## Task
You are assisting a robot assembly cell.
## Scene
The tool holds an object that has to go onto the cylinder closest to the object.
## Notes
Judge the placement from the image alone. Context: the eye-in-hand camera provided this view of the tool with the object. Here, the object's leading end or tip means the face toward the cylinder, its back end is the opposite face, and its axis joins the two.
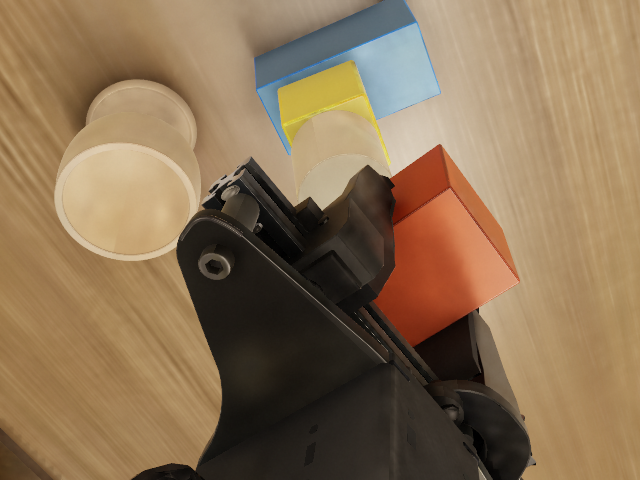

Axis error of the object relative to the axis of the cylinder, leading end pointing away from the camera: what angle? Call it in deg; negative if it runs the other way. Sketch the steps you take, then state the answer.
If it were straight, the object would be seen about 37° from end-on
It's seen about 26° from end-on
Its back end leans 37 - 26 = 11° closer to the camera, so its leading end points farther from the camera
=> 11
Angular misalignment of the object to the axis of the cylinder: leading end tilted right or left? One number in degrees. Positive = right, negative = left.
6
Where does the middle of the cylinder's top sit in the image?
(346, 197)
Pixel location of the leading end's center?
(377, 249)
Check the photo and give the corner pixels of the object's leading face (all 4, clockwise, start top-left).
(257, 270), (439, 142), (504, 228), (323, 343)
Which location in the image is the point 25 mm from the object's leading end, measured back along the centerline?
(378, 295)
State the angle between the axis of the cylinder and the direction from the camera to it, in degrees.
33 deg
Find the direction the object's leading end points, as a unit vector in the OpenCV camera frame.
[0.06, -0.42, 0.90]
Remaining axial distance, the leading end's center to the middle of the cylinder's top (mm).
29.7 mm
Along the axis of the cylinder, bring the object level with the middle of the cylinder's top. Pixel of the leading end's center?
(362, 192)
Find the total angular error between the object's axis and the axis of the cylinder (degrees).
13 deg
